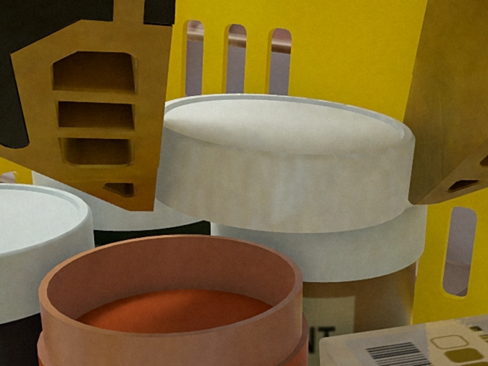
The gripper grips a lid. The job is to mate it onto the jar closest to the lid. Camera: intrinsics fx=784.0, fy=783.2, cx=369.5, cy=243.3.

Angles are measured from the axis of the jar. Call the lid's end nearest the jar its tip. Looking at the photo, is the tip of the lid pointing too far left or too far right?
It's pointing too far left.

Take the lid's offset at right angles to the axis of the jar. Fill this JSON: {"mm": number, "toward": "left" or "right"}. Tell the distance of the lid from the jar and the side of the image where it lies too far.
{"mm": 21, "toward": "right"}

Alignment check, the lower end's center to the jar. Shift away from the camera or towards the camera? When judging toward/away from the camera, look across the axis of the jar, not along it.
towards

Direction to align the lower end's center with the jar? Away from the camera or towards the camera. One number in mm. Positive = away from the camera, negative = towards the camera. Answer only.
-20

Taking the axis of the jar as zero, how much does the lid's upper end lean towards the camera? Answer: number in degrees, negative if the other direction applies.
1

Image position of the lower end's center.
(280, 189)

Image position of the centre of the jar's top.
(175, 278)

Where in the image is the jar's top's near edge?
(166, 338)

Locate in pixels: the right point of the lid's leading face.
(404, 195)

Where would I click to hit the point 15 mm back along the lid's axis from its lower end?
(285, 120)

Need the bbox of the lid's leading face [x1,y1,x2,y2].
[149, 154, 406, 234]

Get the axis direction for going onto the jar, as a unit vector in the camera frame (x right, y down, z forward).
[-0.04, 0.93, 0.35]

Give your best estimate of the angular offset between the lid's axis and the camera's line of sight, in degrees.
73°

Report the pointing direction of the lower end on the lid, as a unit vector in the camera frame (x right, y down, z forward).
[-0.10, 0.93, 0.36]

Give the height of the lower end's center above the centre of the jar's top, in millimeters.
12 mm

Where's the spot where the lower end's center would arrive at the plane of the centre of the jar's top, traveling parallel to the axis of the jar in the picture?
(280, 239)

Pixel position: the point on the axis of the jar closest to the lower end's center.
(172, 221)
